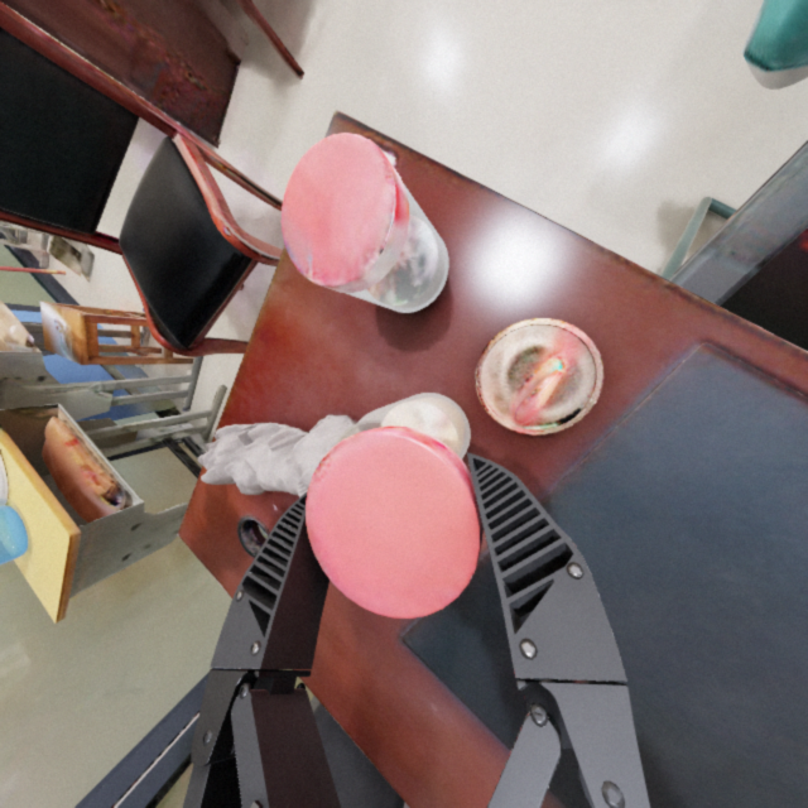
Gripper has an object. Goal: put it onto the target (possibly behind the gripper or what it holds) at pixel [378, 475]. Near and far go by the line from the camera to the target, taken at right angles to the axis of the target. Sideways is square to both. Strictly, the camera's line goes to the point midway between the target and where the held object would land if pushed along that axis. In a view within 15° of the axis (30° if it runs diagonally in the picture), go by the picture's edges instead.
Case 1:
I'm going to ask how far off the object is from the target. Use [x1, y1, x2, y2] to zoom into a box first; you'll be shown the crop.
[270, 320, 650, 700]
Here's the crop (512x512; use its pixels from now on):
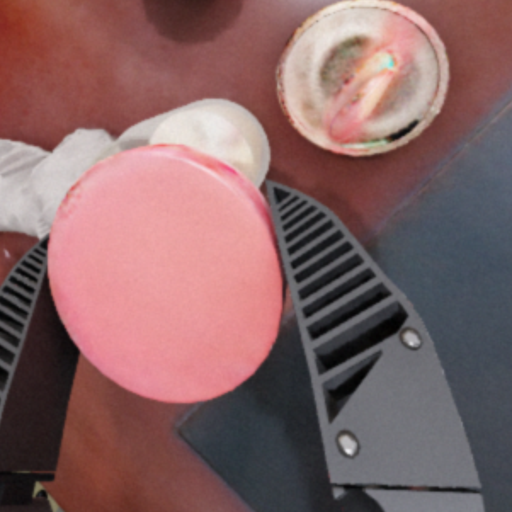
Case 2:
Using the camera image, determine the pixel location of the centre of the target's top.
(145, 210)
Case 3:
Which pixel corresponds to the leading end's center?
(171, 255)
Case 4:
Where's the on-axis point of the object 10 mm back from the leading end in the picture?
(159, 268)
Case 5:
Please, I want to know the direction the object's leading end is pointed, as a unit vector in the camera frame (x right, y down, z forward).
[0.32, -0.02, 0.95]
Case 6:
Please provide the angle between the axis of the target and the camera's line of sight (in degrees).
36
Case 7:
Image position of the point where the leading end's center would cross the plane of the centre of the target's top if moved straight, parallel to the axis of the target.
(203, 216)
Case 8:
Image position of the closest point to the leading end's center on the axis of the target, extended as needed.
(103, 245)
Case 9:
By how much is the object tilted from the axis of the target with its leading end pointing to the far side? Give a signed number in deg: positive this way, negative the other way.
8
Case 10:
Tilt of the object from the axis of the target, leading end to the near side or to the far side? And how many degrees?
8 deg to the far side
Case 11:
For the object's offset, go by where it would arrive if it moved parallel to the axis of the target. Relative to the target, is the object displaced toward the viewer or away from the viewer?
Toward the viewer
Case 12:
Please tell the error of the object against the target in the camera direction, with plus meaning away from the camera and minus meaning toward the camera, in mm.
-18 mm
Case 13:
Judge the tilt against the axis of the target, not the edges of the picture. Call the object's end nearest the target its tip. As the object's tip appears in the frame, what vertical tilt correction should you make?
Tip tilted up
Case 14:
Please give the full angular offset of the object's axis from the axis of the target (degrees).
9
